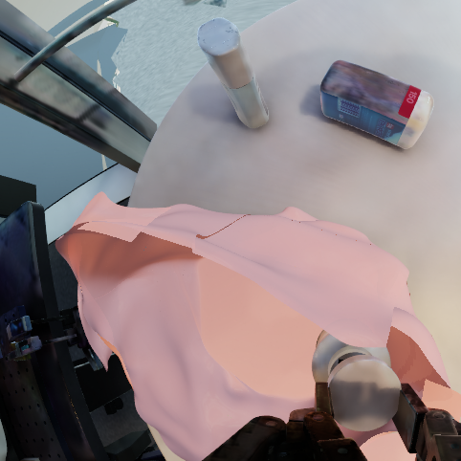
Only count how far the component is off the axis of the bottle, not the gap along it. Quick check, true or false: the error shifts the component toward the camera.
False
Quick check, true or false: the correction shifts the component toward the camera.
True
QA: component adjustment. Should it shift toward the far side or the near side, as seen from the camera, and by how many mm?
Near side, 1.5 mm
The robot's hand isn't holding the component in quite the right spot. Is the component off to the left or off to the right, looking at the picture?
It's off to the right.
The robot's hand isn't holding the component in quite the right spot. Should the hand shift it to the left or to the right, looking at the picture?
It should shift it to the left.
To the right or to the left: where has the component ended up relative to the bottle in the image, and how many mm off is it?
To the right, 1.7 mm
